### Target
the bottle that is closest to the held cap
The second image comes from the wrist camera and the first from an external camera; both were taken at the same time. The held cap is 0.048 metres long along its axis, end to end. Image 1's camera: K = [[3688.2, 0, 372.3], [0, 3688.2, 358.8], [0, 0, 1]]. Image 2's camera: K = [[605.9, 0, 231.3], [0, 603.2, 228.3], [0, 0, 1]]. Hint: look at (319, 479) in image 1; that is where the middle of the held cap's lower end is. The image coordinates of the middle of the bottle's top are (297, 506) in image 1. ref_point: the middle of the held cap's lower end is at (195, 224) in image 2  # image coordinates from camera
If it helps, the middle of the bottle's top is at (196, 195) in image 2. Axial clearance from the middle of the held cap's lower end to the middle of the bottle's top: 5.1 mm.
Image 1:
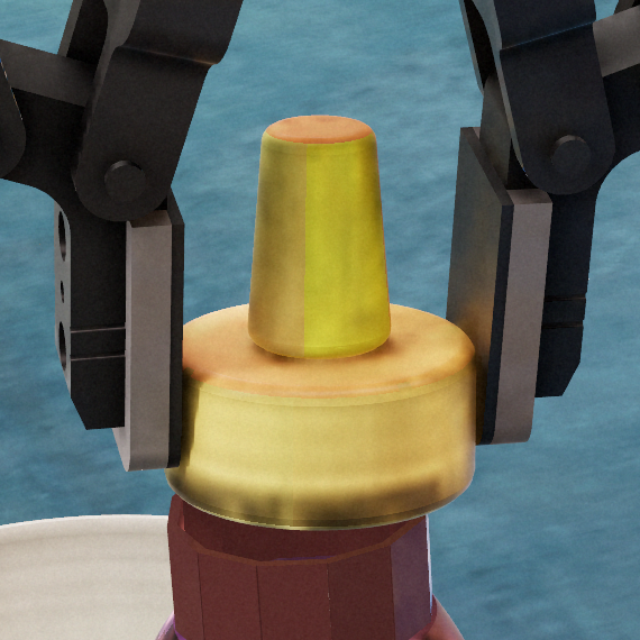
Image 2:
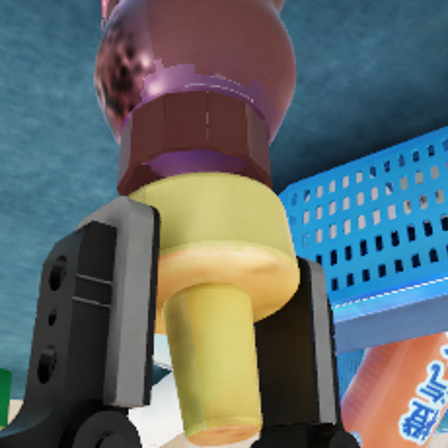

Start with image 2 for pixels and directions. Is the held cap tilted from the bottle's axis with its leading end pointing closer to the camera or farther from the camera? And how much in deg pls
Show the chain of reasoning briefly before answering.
If it were straight, the held cap would be seen about 58° from end-on
It's seen about 57° from end-on
Its back end leans 58 - 57 = 1° closer to the camera, so its leading end points farther from the camera
So: farther, 1°
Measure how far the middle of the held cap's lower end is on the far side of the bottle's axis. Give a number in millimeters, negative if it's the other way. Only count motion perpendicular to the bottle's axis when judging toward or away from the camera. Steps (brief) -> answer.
Image 2: leading end at (195, 224), bottle at (196, 195)
Image 1: leading end at (319, 479), bottle at (297, 506)
Let g be the gap along the axis, d the offset away from image 2's camera, and s the offset to the right in image 2
s ≈ -0.1 mm
In image 2 it looks 6.6 mm out along the axis: 0.82 g + 0.58 d = 6.6
In image 1 it looks 3.3 mm out along the axis: 0.9 g - 0.29 d + 0.33 s = 3.3
Solving: g = 5.1 mm, d = 4.2 mm
So: +4.2
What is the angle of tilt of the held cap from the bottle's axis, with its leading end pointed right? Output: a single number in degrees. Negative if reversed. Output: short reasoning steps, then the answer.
Leading end at (195, 224)
30 mm back along its center line: (212, 347)
If it were straight, that would be at (195, 349)
The difference has a component of 16.5 px right
At about 4.97 px/mm, that's 16.5 / 4.97 = 3.3 mm
Its back end leans asin(3.3 / 30) = 6° that way, so its leading end points left
So: -6
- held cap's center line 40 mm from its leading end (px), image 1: (319, 186)
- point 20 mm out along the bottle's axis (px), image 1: (287, 369)
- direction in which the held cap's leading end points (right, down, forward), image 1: [0.00, 0.95, 0.31]
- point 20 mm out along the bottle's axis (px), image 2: (196, 273)
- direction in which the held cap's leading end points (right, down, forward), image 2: [-0.14, -0.84, 0.53]
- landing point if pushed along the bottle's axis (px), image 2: (195, 205)
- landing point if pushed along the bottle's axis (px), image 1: (322, 514)
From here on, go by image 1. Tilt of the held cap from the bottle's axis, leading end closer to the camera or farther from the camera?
closer
